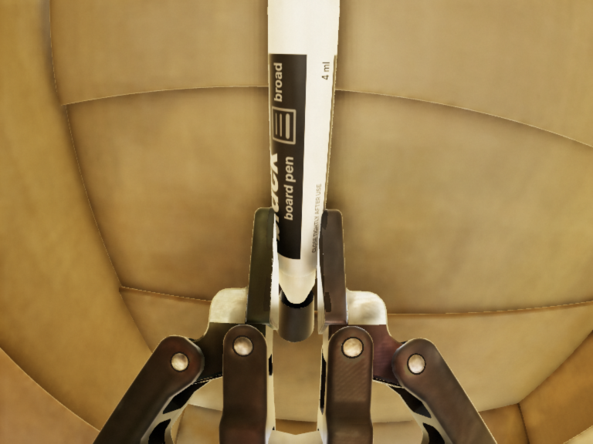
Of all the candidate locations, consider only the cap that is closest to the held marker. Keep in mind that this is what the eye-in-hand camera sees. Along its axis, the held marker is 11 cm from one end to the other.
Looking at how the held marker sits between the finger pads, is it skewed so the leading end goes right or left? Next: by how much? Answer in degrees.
1 degree left
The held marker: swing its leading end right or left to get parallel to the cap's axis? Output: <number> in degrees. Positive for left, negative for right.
+1
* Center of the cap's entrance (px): (296, 295)
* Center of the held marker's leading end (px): (296, 296)
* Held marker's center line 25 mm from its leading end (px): (297, 251)
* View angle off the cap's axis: 42 degrees
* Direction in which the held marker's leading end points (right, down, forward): [-0.02, 0.83, 0.56]
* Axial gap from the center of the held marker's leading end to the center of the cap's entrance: 1.7 mm
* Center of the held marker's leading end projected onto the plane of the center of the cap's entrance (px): (296, 299)
